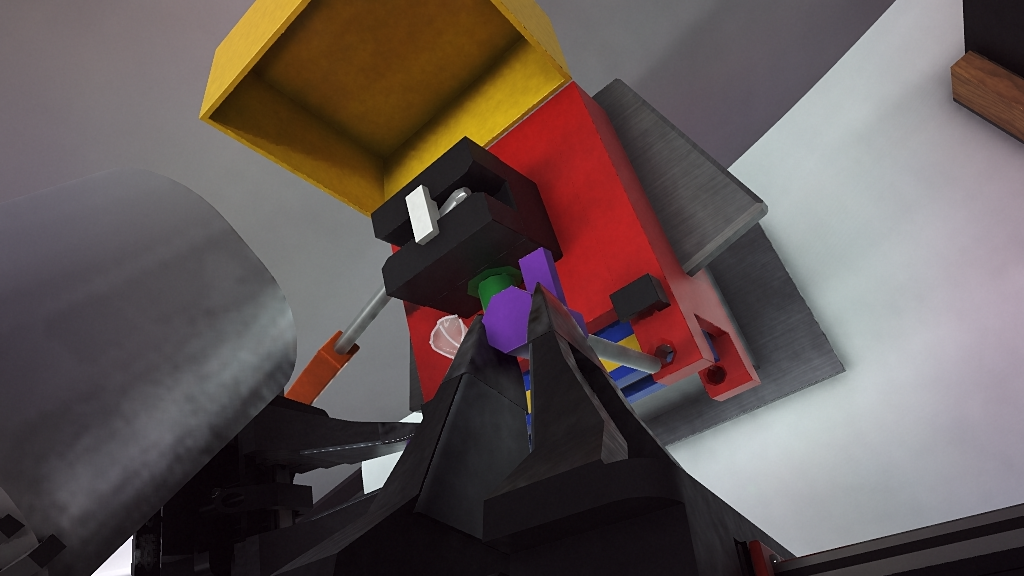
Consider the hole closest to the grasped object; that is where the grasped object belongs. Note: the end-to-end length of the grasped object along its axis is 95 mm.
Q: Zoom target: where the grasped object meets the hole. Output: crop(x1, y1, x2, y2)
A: crop(610, 320, 710, 420)
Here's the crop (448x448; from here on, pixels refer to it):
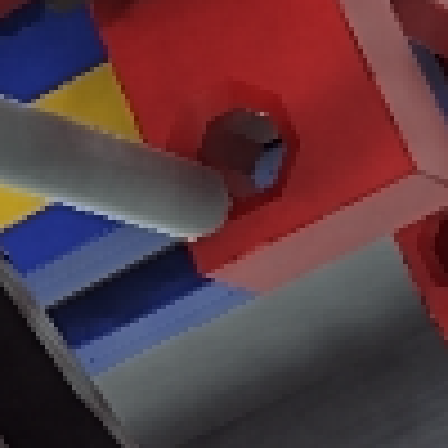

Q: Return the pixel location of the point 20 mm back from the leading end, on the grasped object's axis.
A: (115, 176)

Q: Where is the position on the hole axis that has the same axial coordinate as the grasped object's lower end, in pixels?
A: (216, 142)

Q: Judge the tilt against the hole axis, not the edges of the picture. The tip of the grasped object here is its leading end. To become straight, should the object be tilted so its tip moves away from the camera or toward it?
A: It should be tilted so its tip moves toward the camera.

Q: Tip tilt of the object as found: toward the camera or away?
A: As found, the tip is tilted 2° away from the camera.

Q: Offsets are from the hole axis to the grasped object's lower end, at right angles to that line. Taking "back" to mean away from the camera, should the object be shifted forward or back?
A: back

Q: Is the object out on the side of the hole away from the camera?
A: No

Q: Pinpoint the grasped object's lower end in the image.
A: (217, 208)

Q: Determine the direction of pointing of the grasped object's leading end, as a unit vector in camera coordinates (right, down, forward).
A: [0.58, 0.23, 0.78]

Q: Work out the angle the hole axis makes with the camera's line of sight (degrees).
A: 25°

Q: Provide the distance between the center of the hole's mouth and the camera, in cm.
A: 23.6 cm

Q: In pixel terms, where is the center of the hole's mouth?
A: (230, 148)

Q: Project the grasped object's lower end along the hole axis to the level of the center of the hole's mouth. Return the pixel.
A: (232, 213)

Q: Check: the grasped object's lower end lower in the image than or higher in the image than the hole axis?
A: Lower

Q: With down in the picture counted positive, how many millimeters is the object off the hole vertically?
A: 5.1 mm
